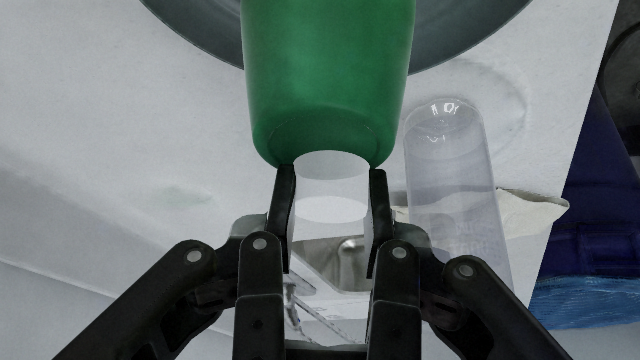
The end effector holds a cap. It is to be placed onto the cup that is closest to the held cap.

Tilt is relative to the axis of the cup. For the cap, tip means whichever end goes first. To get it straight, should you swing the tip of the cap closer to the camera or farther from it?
farther
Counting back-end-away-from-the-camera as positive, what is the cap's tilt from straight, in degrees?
5 degrees
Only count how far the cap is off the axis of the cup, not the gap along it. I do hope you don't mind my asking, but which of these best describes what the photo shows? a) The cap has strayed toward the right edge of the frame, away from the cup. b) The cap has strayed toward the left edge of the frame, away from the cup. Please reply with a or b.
a
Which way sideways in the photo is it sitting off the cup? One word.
right
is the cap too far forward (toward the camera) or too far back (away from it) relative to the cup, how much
too far back, 12 mm
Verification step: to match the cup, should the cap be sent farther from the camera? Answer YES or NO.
NO
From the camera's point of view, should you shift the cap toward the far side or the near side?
The near side
